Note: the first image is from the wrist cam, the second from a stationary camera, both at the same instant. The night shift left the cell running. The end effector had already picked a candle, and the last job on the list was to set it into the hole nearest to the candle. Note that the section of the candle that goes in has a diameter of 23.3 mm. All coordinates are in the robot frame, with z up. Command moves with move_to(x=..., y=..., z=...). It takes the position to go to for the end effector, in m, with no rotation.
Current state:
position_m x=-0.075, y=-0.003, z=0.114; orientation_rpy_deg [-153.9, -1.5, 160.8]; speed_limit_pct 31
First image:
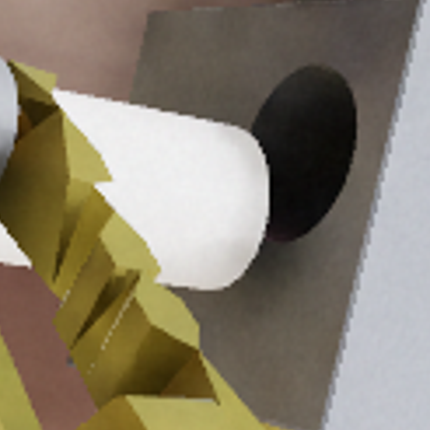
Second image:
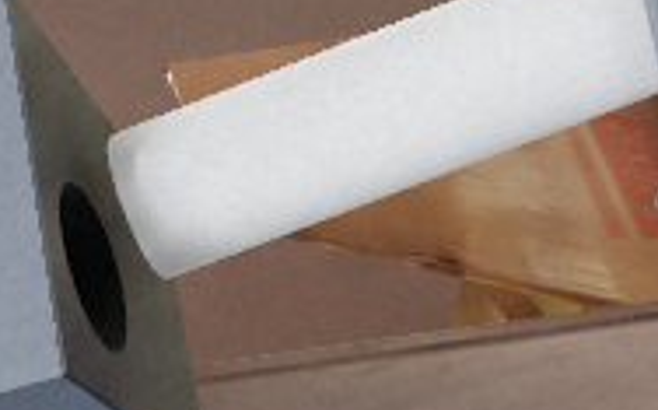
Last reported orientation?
[-153.9, -1.5, 160.8]
